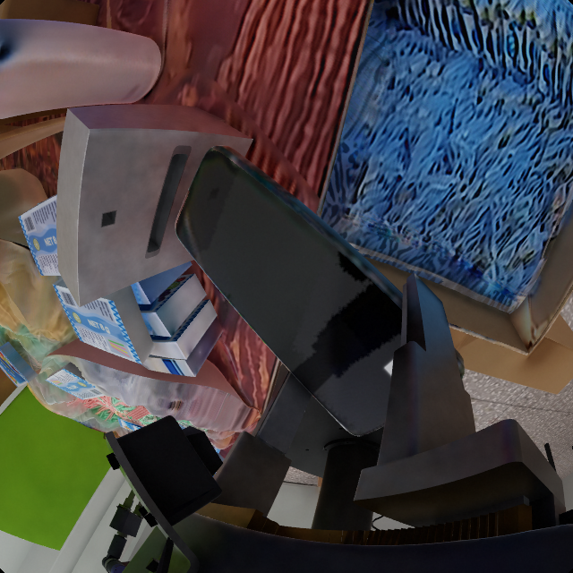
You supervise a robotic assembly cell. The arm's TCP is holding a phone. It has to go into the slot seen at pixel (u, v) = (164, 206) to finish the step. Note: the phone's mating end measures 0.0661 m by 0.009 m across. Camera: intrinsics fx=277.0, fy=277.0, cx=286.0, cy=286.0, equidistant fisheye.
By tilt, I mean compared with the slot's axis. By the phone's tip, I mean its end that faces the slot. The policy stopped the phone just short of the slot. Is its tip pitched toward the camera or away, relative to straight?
Its tip is pitched toward the camera.

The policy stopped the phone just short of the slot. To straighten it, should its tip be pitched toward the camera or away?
Its tip should be pitched away from the camera.

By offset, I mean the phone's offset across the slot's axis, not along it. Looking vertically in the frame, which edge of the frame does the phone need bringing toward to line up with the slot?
The bottom edge

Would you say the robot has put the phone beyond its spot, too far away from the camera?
No

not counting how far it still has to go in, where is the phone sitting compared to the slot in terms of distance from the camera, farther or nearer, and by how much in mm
nearer, 4.1 mm

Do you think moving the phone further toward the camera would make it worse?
Yes

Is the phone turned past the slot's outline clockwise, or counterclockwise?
counterclockwise

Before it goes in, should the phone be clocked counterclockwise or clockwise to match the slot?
clockwise

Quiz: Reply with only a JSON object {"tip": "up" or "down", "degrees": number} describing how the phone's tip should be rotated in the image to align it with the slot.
{"tip": "down", "degrees": 5}

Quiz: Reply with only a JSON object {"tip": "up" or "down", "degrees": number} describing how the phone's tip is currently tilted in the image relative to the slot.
{"tip": "up", "degrees": 5}
